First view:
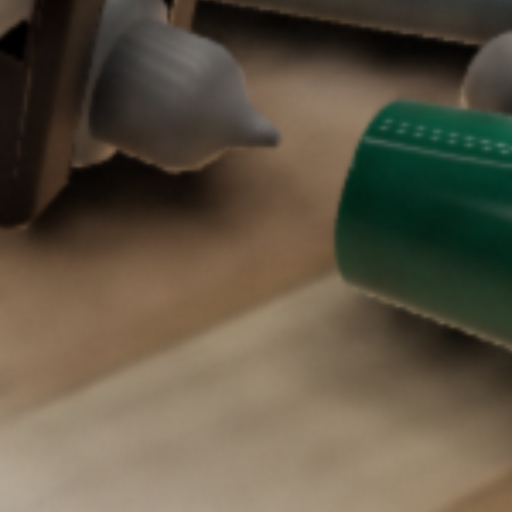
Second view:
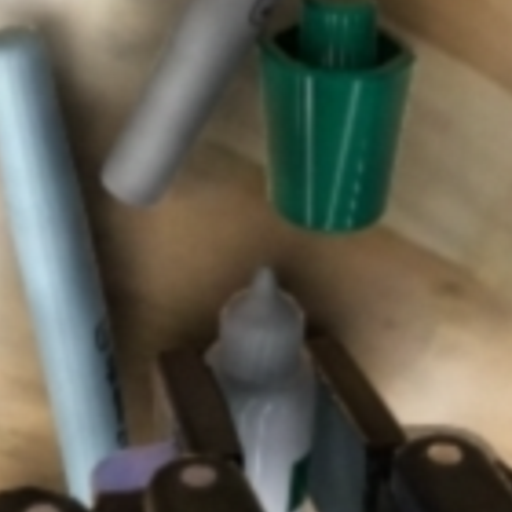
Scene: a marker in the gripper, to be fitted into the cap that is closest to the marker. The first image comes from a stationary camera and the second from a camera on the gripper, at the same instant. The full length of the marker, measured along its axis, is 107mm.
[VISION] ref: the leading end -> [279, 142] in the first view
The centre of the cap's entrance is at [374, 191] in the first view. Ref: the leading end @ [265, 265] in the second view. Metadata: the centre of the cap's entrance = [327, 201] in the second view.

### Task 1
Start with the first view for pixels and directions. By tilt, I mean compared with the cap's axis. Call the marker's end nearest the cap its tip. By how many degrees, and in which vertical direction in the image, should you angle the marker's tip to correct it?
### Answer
7° up
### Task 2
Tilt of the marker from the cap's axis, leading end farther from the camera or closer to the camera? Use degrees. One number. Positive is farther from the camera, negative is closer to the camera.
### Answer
4
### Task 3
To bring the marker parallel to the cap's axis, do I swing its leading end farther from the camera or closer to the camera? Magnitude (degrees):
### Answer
Closer, 4°
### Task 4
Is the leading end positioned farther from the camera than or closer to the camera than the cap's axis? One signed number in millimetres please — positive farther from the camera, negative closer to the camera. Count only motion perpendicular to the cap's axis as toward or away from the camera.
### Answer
7.6
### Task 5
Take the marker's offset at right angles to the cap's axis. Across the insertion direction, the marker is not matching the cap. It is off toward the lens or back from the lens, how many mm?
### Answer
Back from the lens, 7.6 mm.
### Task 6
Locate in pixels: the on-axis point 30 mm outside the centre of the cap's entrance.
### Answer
[52, 97]
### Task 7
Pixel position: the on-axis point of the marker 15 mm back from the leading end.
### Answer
[129, 77]
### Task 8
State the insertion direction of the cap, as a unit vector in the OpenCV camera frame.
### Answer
[0.89, 0.26, -0.37]
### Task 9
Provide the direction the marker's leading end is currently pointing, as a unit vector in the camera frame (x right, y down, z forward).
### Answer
[0.87, 0.38, -0.31]
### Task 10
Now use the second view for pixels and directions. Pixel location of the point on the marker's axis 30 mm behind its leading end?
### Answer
[251, 445]
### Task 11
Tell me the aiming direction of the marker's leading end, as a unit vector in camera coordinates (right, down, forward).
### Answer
[-0.05, -0.87, -0.49]
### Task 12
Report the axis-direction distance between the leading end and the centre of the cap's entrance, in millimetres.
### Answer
11.8 mm
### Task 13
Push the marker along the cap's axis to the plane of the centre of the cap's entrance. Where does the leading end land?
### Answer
[269, 190]
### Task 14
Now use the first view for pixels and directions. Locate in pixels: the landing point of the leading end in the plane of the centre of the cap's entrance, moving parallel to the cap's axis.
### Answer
[407, 178]
